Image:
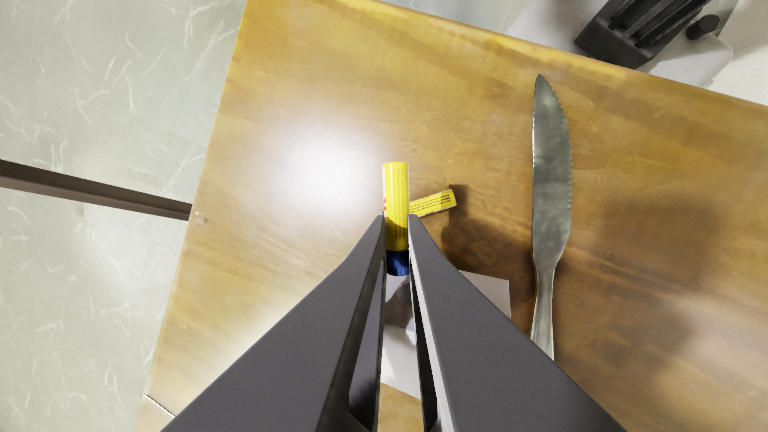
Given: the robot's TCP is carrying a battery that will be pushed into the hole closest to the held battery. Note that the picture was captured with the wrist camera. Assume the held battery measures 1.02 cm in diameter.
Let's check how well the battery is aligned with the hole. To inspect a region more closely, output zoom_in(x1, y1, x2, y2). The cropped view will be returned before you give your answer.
zoom_in(310, 180, 470, 340)
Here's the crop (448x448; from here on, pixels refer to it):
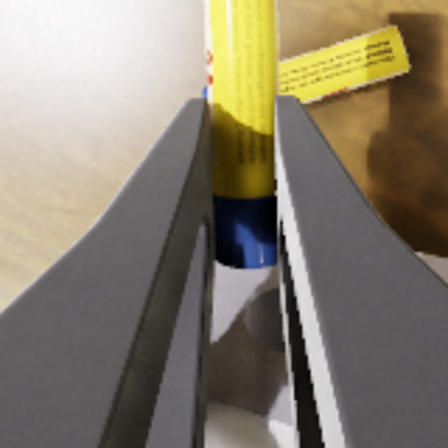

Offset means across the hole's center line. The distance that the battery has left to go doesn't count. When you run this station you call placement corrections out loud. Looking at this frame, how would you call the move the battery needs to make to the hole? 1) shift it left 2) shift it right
2

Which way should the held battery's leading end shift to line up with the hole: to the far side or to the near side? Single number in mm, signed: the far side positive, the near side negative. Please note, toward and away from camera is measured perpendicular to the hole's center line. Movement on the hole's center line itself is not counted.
0.7

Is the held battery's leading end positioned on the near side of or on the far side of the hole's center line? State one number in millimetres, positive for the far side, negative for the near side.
-0.7

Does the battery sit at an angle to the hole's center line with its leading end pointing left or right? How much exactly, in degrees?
0°

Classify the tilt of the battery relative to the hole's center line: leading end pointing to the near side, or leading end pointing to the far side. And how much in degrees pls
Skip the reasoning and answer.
21° to the near side

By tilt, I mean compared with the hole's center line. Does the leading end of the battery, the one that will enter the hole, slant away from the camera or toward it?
toward

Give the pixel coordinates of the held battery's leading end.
[249, 264]

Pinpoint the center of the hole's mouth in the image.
[289, 318]

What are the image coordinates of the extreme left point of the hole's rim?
[244, 318]

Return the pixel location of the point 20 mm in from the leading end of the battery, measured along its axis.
[244, 127]

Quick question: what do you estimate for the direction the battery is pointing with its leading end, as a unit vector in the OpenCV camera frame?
[0.04, 1.00, 0.09]

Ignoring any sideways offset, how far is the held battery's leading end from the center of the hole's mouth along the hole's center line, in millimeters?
11.1 mm

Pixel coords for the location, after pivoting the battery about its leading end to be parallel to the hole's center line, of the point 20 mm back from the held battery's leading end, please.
[244, 144]

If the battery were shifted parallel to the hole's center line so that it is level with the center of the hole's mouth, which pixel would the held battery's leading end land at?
[251, 321]
